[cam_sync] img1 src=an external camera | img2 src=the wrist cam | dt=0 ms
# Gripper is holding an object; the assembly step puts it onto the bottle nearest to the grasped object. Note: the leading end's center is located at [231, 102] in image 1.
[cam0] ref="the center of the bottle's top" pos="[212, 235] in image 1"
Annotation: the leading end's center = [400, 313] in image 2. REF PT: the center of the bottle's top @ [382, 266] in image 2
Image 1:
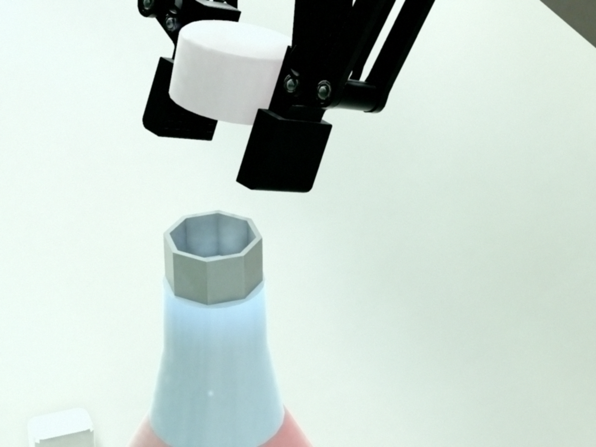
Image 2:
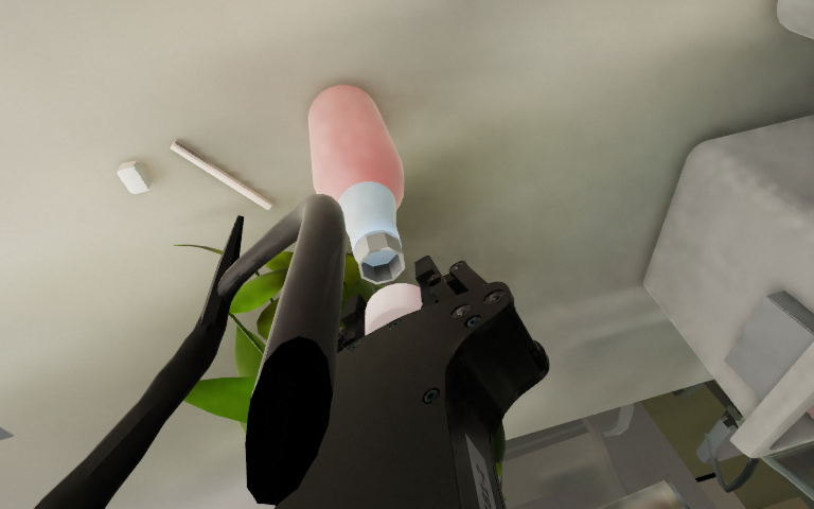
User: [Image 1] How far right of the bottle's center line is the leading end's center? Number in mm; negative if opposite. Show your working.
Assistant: Leading end at [231, 102], bottle at [212, 235]
Gap along the axis ≈ 37.3 mm
Pushed straight on, it lands at [233, 236]
Its miss has a component of 21.1 px right
Scale that way ≈ 4.02 px/mm
Offset = 21.1 / 4.02 = 5.2 mm
Answer: 5.2

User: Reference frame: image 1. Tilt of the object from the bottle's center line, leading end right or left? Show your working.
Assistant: Leading end at [231, 102]
10 mm back along its center line: [238, 63]
If it were straight, that would be at [230, 64]
The difference has a component of 8.2 px right
At about 4.25 px/mm, that's 8.2 / 4.25 = 1.9 mm
Its tail end leans asin(1.9 / 10) = 11° that way, so its leading end points left
Answer: left

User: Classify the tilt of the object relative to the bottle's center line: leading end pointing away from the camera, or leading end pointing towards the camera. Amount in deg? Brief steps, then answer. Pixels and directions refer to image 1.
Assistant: Leading end at [231, 102]
10 mm back along its center line: [238, 63]
If it were straight, that would be at [230, 64]
The difference has a component of 2.9 px away from the camera
At about 1.87 px/mm, that's 2.9 / 1.87 = 1.6 mm
Its tail end leans asin(1.6 / 10) = 9° that way, so its leading end points towards the camera
Answer: 9 degrees towards

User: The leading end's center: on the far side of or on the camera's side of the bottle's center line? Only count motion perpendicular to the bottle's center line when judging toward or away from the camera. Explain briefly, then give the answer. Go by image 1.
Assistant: Image 1: leading end at [231, 102], bottle at [212, 235]
Image 2: leading end at [400, 313], bottle at [382, 266]
Let g be the gap along the axis, d the offset away from image 1's camera, and s the offset to the right in image 1
s ≈ 5.3 mm
In image 1 it looks 31.4 mm out along the axis: 0.85 g + 0.52 d = 31.4
In image 2 it looks 2.4 mm across the axis (right is positive): -0.95 d + 0.31 s = 2.4
Solving: g = 37.4 mm, d = -0.8 mm
Answer: camera's side
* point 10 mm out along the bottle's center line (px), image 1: [211, 200]
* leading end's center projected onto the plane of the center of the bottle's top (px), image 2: [385, 258]
